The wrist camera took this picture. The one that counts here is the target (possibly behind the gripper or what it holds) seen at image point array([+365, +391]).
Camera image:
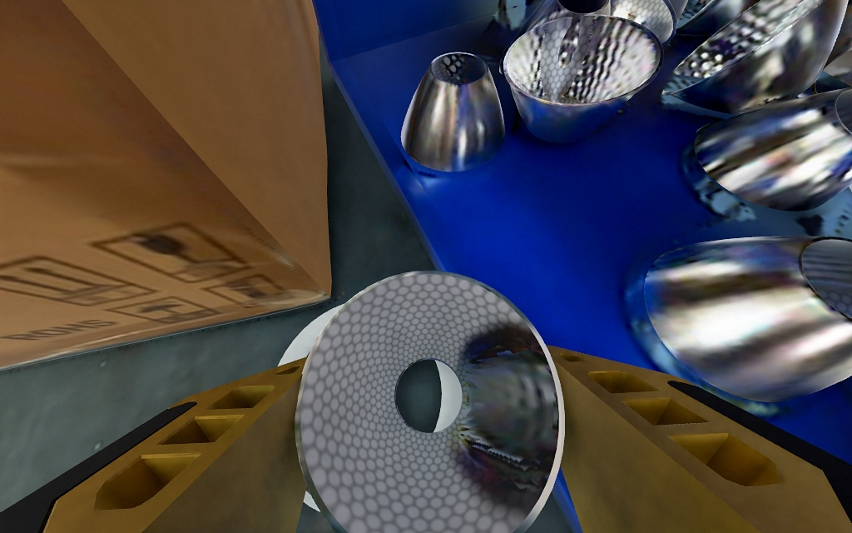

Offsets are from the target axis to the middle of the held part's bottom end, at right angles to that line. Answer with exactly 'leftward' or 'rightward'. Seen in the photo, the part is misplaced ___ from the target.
rightward
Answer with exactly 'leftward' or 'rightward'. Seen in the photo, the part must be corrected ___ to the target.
leftward
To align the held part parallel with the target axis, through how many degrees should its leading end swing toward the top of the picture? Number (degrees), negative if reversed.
+3.1
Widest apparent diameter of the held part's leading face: 84 px
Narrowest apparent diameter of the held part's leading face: 75 px
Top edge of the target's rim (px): (372, 313)
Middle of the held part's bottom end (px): (428, 393)
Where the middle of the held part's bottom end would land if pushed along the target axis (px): (428, 393)
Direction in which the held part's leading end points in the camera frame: [0.01, 0.47, 0.88]
